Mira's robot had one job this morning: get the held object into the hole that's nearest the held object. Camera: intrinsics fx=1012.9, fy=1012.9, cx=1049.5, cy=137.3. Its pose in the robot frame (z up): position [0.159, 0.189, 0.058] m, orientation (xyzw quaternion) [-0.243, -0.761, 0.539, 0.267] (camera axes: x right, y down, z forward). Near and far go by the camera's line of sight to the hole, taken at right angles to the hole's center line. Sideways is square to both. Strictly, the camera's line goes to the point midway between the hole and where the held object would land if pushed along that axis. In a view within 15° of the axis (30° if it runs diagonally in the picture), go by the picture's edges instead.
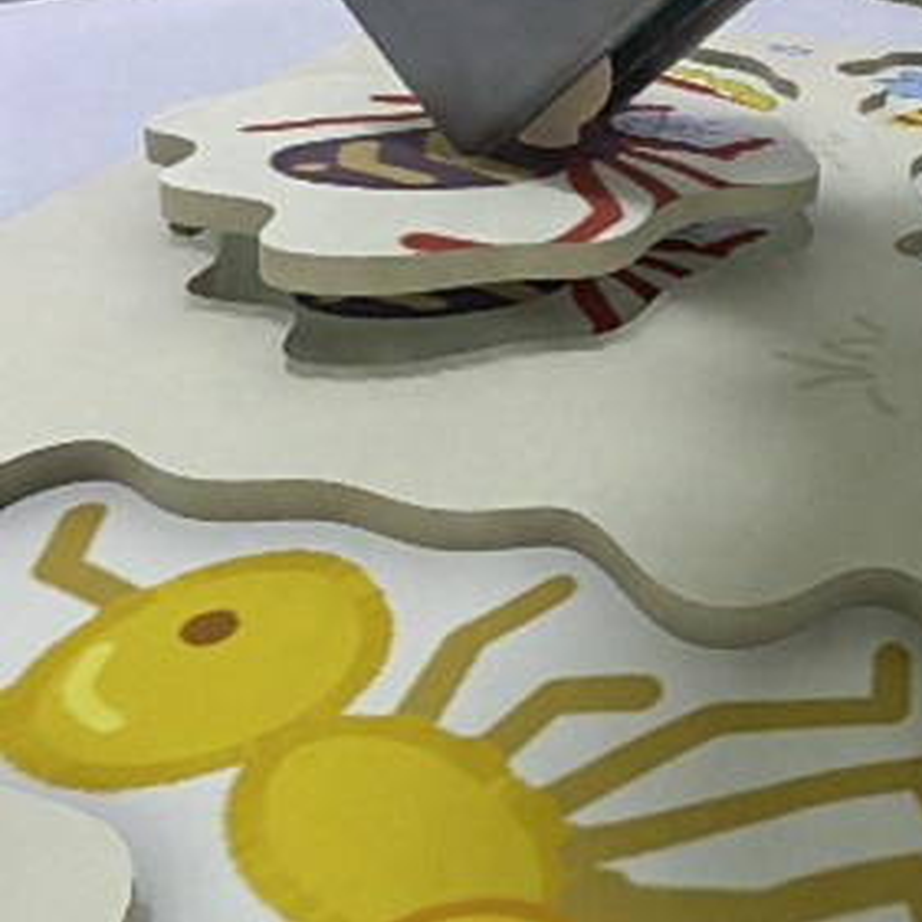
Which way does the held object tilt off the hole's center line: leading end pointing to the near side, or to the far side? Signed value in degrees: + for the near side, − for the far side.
0

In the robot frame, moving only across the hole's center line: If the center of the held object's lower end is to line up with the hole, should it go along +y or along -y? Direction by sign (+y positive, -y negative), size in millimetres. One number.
-3.3

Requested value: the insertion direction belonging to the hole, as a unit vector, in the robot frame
[0.00, 0.00, -1.00]

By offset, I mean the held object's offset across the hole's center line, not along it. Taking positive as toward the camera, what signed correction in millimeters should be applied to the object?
-3.7 mm

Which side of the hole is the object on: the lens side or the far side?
the lens side

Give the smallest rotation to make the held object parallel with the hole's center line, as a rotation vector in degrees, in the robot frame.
[0, 2, 0]

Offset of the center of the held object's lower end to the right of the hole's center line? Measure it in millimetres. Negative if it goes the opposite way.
-0.7

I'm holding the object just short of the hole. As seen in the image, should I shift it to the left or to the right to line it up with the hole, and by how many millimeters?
To the right, 0.7 mm

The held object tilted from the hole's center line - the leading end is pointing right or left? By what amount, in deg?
Left, 2 degrees

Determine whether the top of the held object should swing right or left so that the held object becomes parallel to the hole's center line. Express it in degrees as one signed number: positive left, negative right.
2

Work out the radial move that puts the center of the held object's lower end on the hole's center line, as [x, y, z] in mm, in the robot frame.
[-1.6, -3.3, 0.0]
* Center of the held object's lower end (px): (523, 170)
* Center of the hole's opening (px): (530, 221)
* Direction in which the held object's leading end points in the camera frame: [-0.17, 0.95, 0.26]
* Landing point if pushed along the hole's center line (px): (523, 233)
